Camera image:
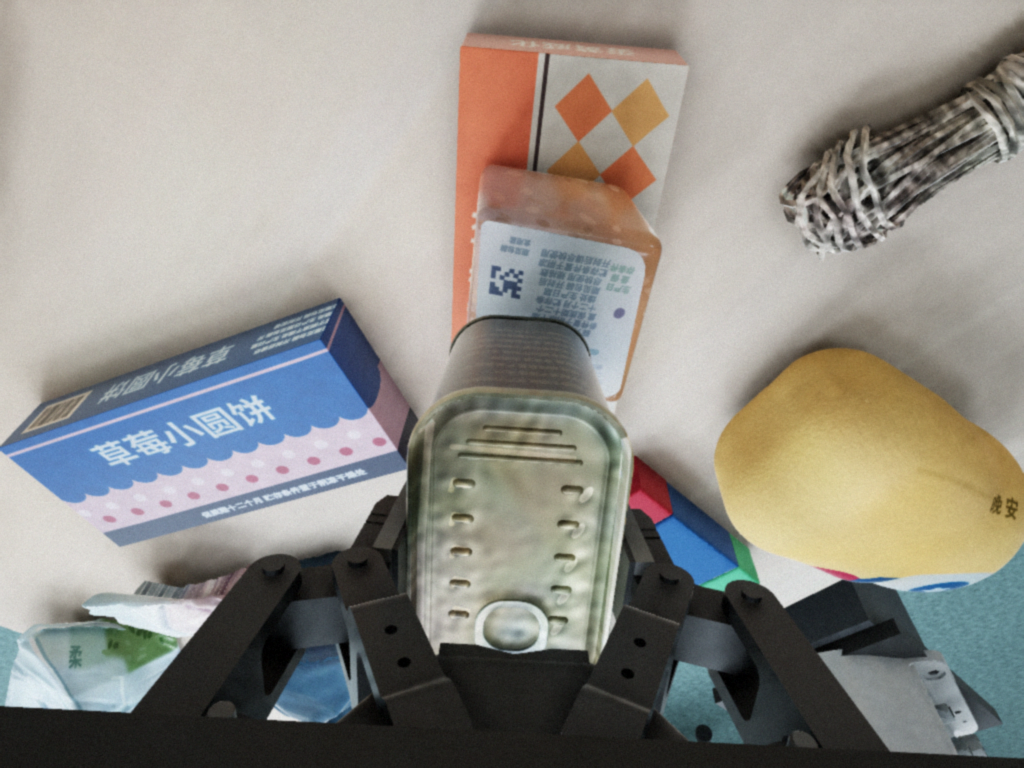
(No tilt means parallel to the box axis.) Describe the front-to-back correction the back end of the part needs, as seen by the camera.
Leaning away from the camera
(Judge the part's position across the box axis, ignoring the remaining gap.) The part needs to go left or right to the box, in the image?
Right
